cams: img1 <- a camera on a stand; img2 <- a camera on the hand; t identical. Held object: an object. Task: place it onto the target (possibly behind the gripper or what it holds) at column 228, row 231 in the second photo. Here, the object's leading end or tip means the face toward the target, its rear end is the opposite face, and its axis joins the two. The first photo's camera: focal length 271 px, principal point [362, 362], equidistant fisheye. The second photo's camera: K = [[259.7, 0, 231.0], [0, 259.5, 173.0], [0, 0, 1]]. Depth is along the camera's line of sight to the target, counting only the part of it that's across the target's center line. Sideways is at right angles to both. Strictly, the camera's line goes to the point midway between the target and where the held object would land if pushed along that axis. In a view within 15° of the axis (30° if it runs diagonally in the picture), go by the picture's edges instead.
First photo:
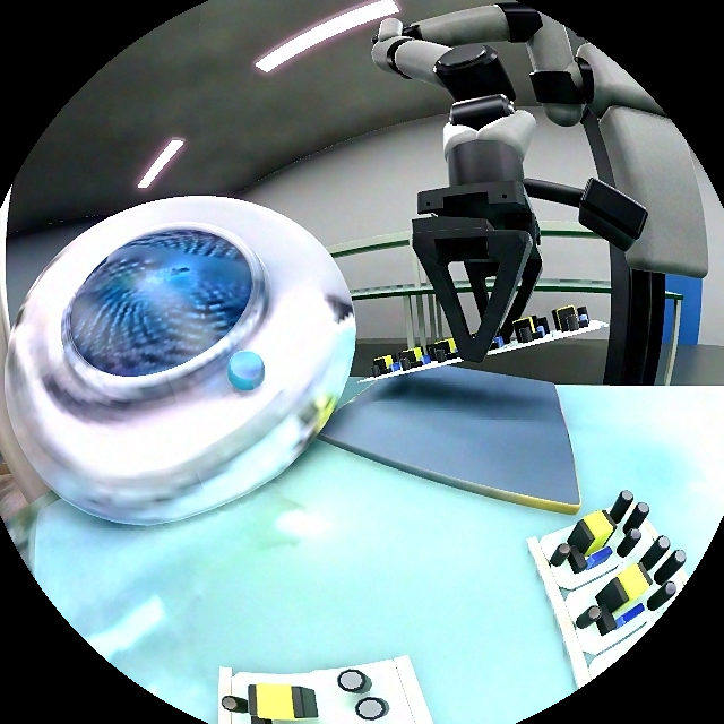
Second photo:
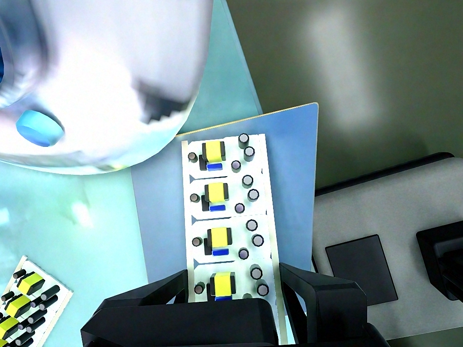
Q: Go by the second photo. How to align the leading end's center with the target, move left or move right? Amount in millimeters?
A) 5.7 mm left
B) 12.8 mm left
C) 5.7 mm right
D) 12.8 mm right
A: B
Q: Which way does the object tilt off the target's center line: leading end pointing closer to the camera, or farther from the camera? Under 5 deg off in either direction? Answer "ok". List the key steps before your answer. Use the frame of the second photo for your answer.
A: Leading end at [232, 264]
10 mm back along its center line: [232, 266]
If it were straight, that would be at [230, 270]
The difference has a component of 4.6 px closer to the camera
At about 1.41 px/mm, that's 4.6 / 1.41 = 3.3 mm
Its rear end leans asin(3.3 / 10) = 19° that way, so its leading end points farther from the camera
=> farther
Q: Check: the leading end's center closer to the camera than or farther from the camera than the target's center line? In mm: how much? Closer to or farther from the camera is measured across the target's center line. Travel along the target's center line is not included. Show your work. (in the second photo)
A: The second photo: leading end at [232, 264], target at [228, 231]
The first photo: leading end at [476, 354], target at [457, 401]
Let g be the gap along the axis, d the offset away from the second photo's camera, and s the offset to the right in the second photo
s ≈ 12.8 mm
In the second photo it looks 18.4 mm out along the axis: 0.36 g + 0.93 d - 0.07 s = 18.4
In the first photo it looks 33.4 mm out along the axis: 0.89 g - 0.34 d + 0.3 s = 33.4
Solving: g = 35.8 mm, d = 6.9 mm
=> 6.9 mm farther
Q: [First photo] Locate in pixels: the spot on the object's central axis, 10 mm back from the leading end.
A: [472, 341]
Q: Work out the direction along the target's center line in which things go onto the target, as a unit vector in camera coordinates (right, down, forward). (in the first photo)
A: [0.14, 0.94, 0.30]
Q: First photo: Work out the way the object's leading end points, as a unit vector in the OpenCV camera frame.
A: [0.26, 0.97, -0.01]
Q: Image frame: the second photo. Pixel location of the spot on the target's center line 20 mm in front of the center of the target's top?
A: [223, 239]
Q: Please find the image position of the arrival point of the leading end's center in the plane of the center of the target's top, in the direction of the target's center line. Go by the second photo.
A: [239, 244]
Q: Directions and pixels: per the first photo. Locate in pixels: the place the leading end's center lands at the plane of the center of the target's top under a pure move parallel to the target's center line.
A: [475, 399]
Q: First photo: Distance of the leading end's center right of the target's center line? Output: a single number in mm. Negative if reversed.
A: 14.0
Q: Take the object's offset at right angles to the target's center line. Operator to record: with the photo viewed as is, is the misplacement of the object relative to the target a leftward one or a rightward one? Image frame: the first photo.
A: Rightward
